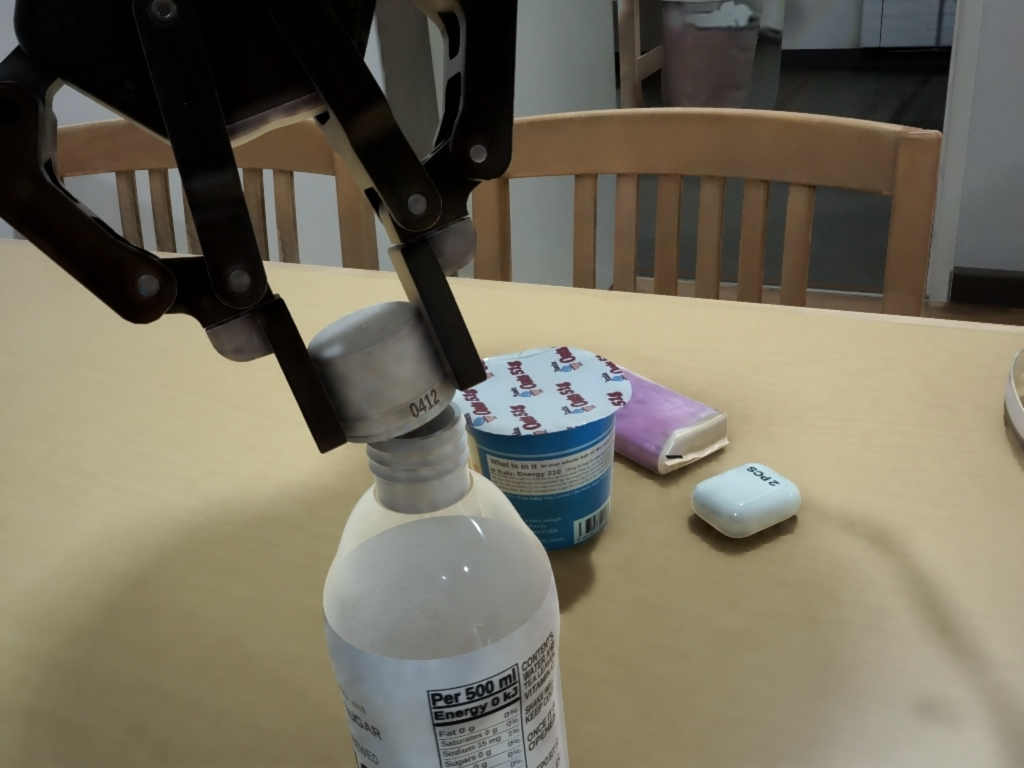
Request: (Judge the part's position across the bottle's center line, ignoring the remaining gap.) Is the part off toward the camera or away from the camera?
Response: toward the camera
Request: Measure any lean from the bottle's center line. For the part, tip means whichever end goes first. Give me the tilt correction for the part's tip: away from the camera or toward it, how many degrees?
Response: Away from the camera, 3°
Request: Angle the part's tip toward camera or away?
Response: away
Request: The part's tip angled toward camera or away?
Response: toward
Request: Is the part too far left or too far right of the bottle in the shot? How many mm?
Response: Left, 4 mm
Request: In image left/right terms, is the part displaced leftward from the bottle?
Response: Yes
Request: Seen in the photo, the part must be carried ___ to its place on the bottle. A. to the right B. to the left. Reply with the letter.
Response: A
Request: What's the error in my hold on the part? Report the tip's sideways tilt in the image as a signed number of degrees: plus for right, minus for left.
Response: 13°
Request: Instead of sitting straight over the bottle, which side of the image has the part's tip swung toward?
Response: Right
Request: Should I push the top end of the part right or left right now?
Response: Right
